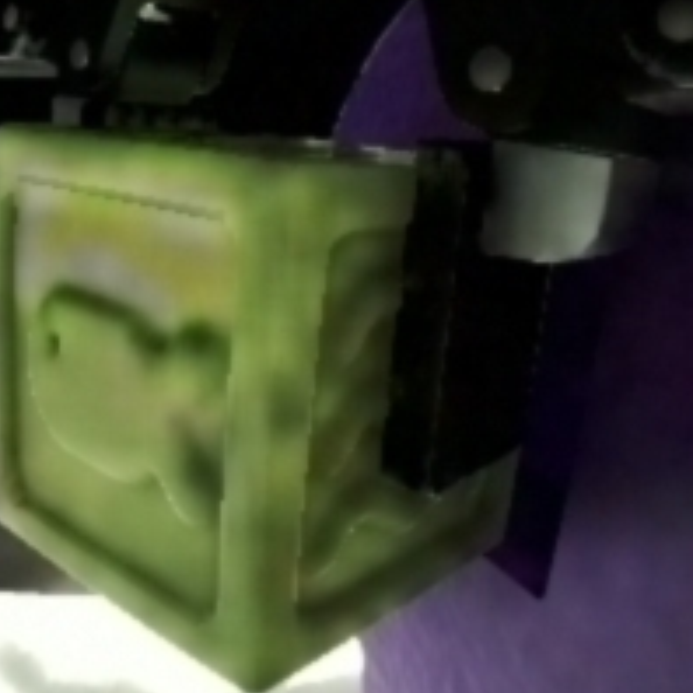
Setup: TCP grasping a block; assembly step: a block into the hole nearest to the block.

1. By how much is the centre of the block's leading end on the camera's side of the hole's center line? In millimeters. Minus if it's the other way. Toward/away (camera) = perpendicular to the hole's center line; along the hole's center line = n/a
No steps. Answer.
-2

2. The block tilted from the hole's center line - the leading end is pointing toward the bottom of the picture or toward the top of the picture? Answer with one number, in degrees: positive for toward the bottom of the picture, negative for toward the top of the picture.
-8

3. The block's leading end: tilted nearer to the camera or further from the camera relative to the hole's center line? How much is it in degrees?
further, 24 degrees

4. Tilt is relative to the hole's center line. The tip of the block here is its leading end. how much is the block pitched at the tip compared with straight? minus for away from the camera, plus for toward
-24°

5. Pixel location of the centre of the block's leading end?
(384, 326)

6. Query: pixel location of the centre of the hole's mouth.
(471, 373)

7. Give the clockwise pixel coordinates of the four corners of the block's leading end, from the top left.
(276, 134), (570, 178), (506, 543), (249, 437)

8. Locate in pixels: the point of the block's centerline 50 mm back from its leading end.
(120, 381)

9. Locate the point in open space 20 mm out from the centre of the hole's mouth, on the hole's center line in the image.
(361, 377)

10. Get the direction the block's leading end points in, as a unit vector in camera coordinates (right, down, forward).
[0.54, -0.18, 0.82]

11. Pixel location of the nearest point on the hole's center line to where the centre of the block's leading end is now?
(391, 376)

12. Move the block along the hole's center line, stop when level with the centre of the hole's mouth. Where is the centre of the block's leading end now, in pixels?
(463, 327)

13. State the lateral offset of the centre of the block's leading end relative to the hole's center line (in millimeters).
8 mm
